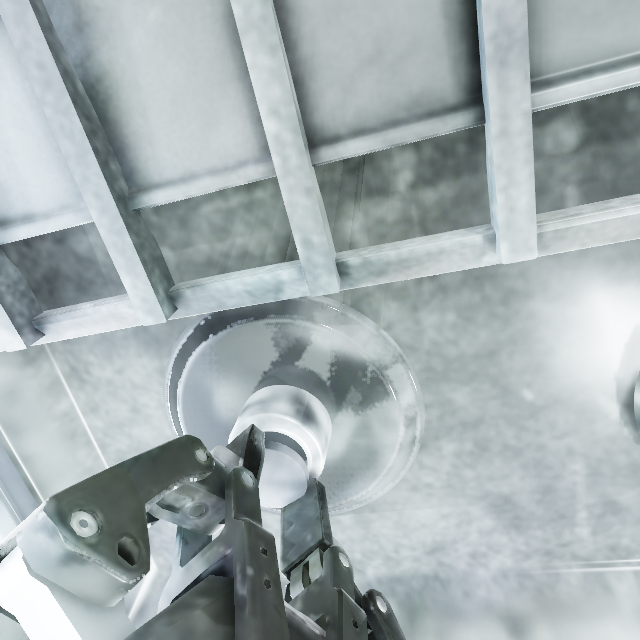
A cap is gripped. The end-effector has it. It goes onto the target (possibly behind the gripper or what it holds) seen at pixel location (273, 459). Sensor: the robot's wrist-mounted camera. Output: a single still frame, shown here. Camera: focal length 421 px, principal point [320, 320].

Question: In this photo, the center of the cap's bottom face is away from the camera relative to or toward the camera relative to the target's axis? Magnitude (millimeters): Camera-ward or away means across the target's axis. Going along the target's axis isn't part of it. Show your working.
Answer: Leading end at [270, 469], target at [273, 459]
Gap along the axis ≈ 2.2 mm
Pushed straight on, it lands at [272, 466]
Its miss has a component of 6.9 px away from the camera
Scale that way ≈ 1.73 px/mm
Offset = 6.9 / 1.73 = 4.0 mm
Answer: 4.0 mm away
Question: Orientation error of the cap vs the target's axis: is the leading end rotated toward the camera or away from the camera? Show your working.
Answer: If it were straight, the cap would be seen about 44° from end-on
It's seen about 47° from end-on
Its back end leans 47 - 44 = 3° away from the camera, so its leading end points toward the camera
Answer: Toward
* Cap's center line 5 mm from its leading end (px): [267, 478]
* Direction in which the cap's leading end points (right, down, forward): [0.14, -0.43, 0.89]
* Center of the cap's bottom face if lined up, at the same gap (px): [272, 463]
